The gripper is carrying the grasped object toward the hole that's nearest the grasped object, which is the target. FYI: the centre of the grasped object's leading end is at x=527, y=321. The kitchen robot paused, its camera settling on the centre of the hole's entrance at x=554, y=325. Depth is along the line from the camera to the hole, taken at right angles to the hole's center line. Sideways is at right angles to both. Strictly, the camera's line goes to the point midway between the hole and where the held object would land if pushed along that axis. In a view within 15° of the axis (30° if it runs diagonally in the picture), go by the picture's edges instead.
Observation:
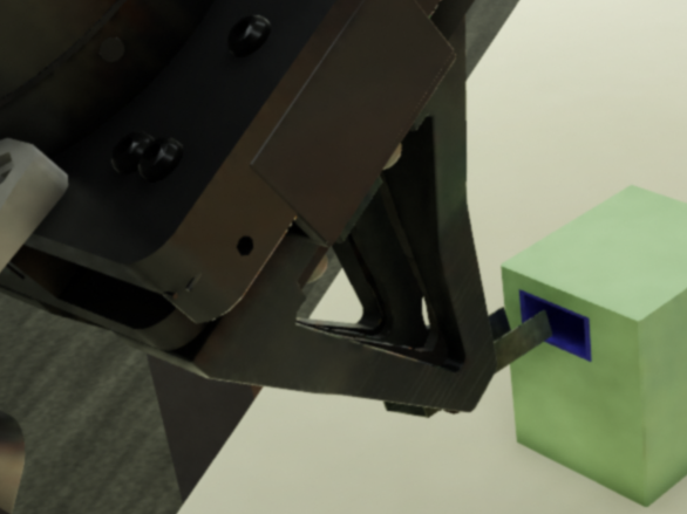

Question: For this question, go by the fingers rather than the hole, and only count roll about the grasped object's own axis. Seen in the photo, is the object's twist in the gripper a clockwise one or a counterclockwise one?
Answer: It's a counterclockwise twist.

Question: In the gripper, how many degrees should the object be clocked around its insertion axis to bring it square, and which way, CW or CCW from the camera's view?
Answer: 10° CW

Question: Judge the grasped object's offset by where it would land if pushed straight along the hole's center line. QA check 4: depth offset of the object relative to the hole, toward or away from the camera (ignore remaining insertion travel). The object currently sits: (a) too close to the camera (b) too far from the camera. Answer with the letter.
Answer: b

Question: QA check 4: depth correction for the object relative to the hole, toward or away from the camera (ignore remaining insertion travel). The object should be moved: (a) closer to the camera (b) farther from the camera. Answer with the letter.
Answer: a

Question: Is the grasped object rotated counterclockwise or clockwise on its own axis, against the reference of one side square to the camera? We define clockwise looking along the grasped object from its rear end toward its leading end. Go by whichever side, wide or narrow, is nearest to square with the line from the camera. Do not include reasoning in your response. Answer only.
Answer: clockwise

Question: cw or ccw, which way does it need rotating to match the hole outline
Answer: cw

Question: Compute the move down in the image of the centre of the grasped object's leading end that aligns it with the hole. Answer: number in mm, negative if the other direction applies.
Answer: 3.7

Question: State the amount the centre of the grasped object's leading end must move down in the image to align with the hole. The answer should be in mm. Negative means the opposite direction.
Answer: 3.7

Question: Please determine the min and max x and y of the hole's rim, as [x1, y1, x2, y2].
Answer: [524, 294, 586, 357]

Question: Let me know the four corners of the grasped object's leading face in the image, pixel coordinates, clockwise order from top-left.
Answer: x=502, y=306, x=545, y=310, x=553, y=335, x=509, y=331

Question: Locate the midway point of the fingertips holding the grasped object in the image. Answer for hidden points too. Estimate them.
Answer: x=441, y=372

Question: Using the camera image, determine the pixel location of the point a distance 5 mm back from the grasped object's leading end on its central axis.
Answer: x=509, y=332

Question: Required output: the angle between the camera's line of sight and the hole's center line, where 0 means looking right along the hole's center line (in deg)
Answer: 52°

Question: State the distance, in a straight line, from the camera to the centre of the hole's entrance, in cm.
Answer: 28.7 cm

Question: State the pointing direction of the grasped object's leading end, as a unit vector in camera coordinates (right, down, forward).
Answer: [0.70, -0.41, 0.58]

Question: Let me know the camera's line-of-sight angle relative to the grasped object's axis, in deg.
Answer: 53°

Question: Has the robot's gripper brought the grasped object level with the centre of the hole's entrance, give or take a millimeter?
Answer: no

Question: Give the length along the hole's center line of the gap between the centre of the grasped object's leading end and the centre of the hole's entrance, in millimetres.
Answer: 3.3 mm

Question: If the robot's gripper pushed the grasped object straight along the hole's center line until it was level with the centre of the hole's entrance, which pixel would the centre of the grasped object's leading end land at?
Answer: x=538, y=313

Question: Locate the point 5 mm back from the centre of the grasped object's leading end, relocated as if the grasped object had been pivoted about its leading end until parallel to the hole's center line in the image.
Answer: x=509, y=332

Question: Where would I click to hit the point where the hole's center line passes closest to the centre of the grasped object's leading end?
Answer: x=543, y=332
